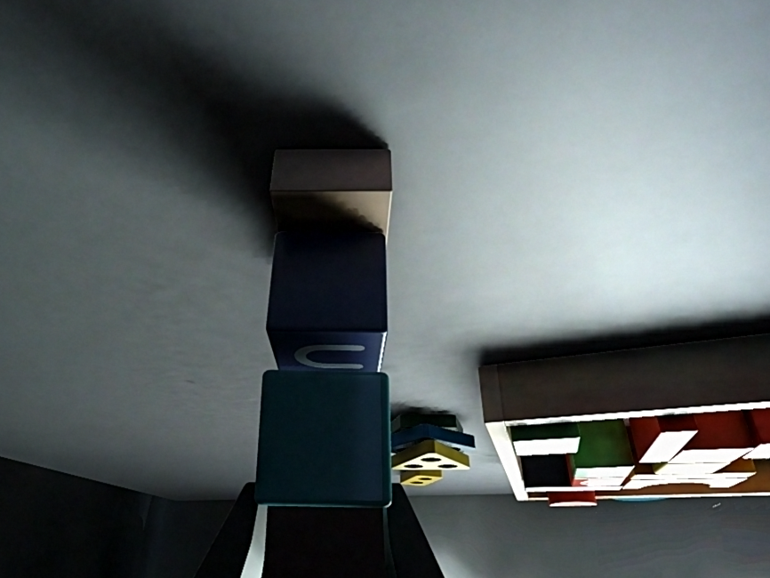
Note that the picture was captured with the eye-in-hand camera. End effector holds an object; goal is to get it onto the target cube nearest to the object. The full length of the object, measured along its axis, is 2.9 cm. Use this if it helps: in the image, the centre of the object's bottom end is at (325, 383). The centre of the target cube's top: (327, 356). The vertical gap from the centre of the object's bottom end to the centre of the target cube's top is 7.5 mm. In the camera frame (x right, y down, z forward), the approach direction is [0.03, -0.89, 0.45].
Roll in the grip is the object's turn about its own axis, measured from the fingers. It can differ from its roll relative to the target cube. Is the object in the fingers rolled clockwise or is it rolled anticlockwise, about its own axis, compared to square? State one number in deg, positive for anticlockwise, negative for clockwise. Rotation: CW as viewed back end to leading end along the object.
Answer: -3.4
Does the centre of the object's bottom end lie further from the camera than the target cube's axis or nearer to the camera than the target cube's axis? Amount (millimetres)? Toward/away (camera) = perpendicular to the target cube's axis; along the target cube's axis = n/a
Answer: Further, 0.4 mm
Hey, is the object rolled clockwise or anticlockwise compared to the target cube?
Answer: Clockwise
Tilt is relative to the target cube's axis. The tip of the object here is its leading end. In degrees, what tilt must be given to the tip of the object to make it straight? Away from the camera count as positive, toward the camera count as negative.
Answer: +7.8°
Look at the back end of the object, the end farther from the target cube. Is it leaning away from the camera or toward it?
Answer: Away
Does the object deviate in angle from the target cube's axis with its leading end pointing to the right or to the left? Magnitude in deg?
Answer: Left, 1.1 deg
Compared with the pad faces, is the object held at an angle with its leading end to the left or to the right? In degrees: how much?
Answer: Right, 0.8 deg
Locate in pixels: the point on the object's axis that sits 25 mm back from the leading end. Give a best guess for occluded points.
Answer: (323, 486)
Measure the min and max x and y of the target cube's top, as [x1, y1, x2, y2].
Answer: [263, 329, 389, 378]
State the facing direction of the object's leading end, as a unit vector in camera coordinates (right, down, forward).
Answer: [0.02, -0.95, 0.32]
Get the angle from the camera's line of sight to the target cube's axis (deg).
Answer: 65.9 deg
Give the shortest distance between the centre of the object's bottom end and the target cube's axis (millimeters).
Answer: 0.6 mm
